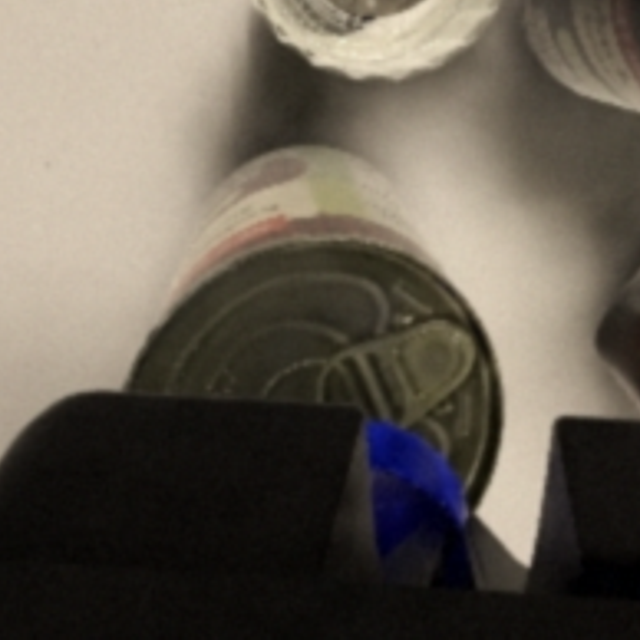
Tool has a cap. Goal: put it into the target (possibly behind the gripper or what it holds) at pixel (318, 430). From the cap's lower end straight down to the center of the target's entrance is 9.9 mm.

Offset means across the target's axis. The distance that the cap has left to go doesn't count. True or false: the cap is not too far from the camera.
False

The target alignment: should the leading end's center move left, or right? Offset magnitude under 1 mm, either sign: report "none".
left

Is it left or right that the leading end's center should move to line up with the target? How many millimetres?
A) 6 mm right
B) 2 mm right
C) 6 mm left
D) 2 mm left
C

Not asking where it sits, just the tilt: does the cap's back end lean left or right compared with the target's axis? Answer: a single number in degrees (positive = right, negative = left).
-14

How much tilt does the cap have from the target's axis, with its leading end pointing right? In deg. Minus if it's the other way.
14

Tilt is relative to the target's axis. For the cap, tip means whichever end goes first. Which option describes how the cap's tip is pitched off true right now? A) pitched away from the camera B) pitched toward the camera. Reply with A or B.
B

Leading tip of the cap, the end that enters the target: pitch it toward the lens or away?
Away

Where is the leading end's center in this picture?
(359, 509)

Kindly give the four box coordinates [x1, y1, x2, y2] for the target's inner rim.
[119, 241, 499, 621]

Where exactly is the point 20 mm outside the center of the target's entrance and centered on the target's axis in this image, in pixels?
(323, 493)

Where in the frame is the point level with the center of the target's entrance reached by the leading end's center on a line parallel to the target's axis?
(354, 477)

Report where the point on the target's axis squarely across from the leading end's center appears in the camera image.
(320, 459)
